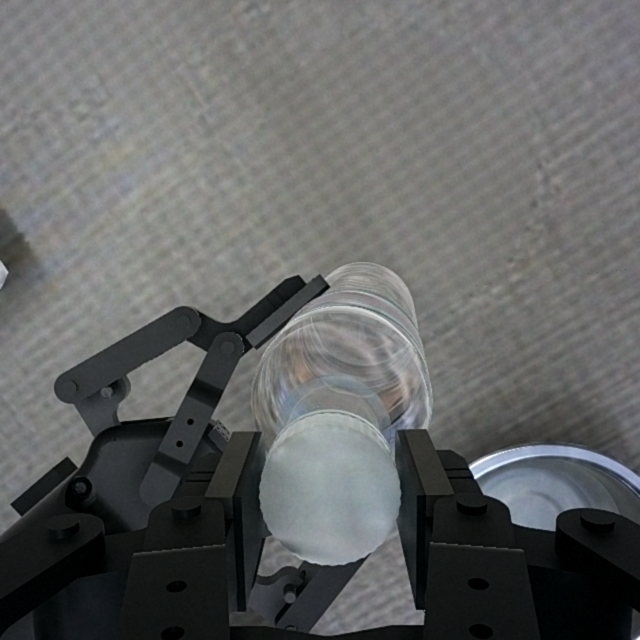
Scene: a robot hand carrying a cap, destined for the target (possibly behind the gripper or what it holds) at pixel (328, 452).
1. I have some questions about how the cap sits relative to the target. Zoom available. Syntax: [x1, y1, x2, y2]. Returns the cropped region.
[230, 330, 440, 540]
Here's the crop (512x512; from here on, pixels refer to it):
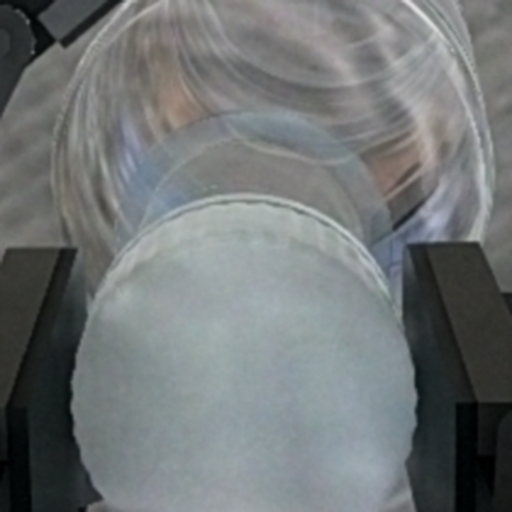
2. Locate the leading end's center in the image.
(244, 354)
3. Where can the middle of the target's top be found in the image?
(239, 298)
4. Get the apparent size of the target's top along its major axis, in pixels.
243
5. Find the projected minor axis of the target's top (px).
226
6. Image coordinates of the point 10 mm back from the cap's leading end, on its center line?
(242, 385)
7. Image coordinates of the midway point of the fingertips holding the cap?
(244, 371)
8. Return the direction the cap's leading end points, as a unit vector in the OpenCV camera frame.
[0.03, -0.04, 1.00]
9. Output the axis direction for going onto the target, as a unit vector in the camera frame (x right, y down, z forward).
[0.10, -0.18, 0.98]
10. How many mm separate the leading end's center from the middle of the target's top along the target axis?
14.2 mm
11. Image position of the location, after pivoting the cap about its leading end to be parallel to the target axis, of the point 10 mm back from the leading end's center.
(235, 400)
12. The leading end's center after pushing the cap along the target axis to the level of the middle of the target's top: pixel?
(255, 299)
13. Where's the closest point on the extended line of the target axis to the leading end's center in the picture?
(226, 354)
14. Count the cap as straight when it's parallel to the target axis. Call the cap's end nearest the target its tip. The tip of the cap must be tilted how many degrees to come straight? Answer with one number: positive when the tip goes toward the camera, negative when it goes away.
+8.7°
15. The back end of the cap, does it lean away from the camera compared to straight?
No
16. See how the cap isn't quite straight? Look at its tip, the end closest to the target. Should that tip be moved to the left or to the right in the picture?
Right
